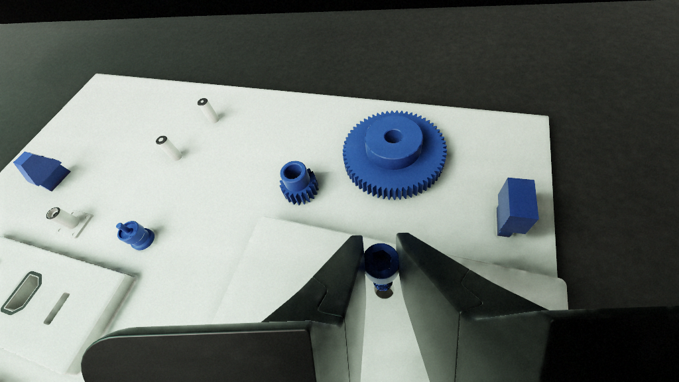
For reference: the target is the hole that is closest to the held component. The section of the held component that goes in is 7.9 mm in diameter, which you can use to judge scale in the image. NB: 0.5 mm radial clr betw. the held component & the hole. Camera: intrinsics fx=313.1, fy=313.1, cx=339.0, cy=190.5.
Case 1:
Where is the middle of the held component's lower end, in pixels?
(382, 281)
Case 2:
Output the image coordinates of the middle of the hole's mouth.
(384, 288)
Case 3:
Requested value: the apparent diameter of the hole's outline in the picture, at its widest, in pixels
20
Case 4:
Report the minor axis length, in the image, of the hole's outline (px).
19
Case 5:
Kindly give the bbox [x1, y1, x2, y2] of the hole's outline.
[374, 278, 394, 298]
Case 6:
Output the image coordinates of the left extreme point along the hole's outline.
(374, 288)
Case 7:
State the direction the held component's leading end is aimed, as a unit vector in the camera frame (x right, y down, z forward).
[0.14, 0.49, 0.86]
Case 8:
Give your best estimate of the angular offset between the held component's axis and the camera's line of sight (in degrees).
14
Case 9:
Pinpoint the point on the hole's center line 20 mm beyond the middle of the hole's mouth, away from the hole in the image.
(383, 275)
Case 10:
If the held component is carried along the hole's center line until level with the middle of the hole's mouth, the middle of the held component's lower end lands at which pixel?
(383, 292)
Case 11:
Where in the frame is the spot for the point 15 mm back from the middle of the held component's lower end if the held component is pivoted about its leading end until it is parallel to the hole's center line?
(381, 269)
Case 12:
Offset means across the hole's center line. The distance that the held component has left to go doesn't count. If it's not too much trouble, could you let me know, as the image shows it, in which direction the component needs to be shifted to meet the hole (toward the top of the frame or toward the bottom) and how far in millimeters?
Toward the top of the frame, 2 mm
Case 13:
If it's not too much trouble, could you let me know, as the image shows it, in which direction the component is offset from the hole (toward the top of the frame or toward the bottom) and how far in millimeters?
Toward the bottom of the frame, 2 mm
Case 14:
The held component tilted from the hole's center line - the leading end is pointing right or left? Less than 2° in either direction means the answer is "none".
none
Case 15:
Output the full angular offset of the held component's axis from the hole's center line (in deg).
2
